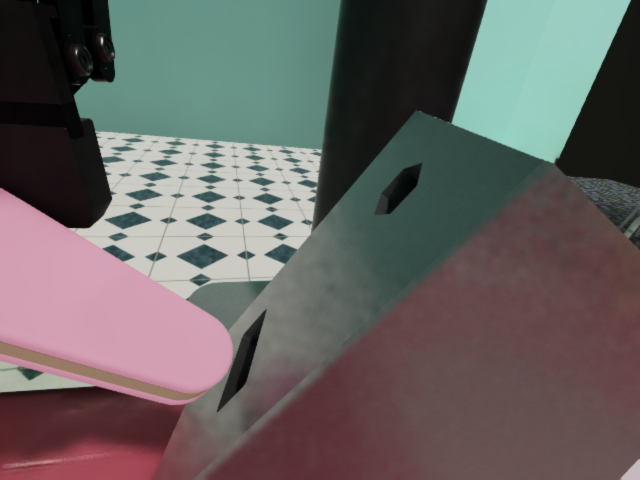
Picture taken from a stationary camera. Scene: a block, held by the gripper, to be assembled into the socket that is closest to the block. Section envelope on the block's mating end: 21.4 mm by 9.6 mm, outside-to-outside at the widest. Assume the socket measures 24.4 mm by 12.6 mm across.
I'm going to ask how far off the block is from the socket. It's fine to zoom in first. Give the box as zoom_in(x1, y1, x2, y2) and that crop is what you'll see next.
zoom_in(0, 100, 380, 480)
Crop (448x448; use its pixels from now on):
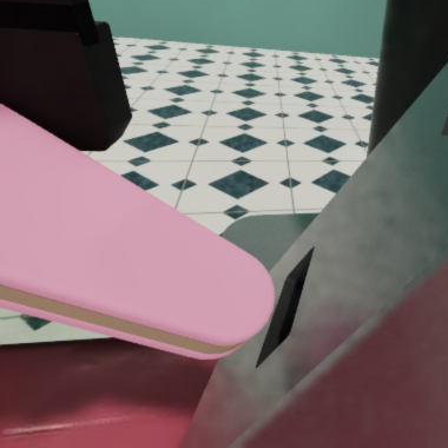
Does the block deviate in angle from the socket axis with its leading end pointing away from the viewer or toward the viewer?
away
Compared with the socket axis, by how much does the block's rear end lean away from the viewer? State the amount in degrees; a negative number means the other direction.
-5
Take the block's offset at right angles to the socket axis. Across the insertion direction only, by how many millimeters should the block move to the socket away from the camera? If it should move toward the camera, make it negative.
+6.6 mm
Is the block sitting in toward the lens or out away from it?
in
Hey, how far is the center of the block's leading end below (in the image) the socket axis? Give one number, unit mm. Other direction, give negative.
5.2
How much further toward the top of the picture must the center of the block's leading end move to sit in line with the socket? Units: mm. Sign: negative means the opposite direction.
5.2
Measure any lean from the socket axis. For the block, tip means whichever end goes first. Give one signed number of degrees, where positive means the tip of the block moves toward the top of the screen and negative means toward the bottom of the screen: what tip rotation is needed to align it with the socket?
-3
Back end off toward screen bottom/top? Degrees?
Toward screen bottom, 3°
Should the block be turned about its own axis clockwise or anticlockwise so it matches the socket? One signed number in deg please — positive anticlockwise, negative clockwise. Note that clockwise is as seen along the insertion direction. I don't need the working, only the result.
9
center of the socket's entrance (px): (287, 300)
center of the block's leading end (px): (261, 320)
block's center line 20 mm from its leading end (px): (155, 271)
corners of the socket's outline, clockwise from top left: (315, 244), (289, 334), (253, 371), (286, 276)
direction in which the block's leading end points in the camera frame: [0.77, 0.54, 0.34]
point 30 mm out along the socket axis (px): (151, 225)
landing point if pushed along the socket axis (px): (281, 330)
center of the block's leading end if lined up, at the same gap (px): (270, 291)
